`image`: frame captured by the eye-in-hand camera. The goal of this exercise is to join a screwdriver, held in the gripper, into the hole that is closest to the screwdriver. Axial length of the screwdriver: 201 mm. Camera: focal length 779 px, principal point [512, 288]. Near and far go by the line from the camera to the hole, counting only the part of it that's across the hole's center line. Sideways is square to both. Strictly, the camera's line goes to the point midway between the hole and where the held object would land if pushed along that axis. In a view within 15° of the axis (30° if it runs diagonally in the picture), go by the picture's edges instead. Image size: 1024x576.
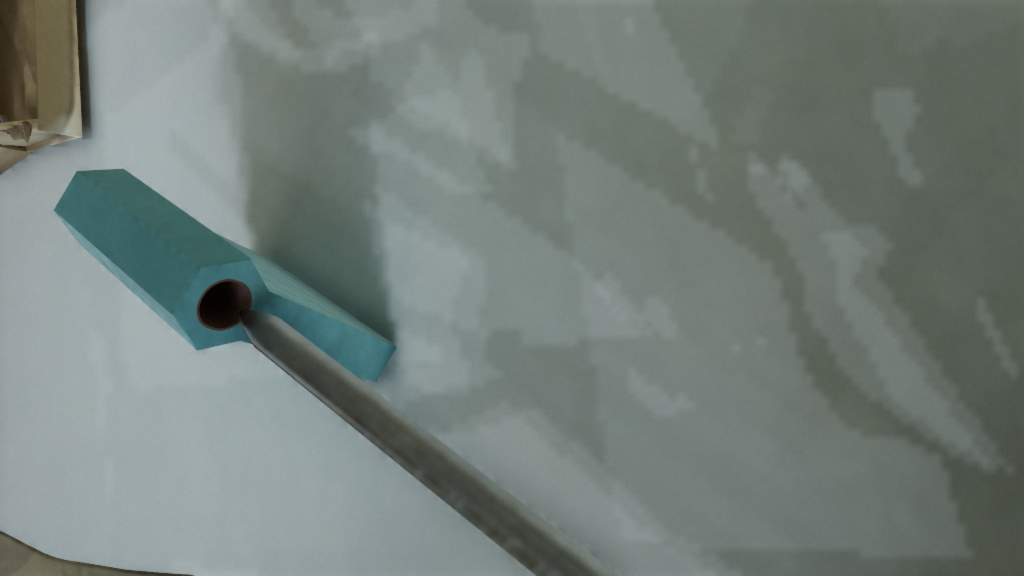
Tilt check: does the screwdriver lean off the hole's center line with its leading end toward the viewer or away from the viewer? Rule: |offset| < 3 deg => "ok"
toward
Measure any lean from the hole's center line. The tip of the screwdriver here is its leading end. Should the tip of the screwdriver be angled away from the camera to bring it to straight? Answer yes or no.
yes
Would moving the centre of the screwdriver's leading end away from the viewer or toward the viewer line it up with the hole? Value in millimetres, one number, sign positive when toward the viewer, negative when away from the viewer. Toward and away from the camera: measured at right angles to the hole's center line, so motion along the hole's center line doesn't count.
3.5
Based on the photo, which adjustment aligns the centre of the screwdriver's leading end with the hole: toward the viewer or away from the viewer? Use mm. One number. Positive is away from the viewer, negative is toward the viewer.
-3.5
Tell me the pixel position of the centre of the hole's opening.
[225, 305]
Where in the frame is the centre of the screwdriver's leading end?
[242, 313]
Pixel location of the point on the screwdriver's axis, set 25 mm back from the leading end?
[333, 386]
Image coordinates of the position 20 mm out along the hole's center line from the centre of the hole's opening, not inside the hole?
[291, 358]
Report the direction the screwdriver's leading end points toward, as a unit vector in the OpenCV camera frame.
[-0.74, -0.43, 0.52]
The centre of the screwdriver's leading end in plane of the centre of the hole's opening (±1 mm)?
yes
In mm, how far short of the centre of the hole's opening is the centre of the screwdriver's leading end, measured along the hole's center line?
0.5 mm
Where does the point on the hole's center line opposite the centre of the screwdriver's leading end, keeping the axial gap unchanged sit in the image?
[226, 306]
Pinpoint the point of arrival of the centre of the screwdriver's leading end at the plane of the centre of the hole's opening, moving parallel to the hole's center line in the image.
[241, 311]
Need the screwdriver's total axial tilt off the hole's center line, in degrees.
4
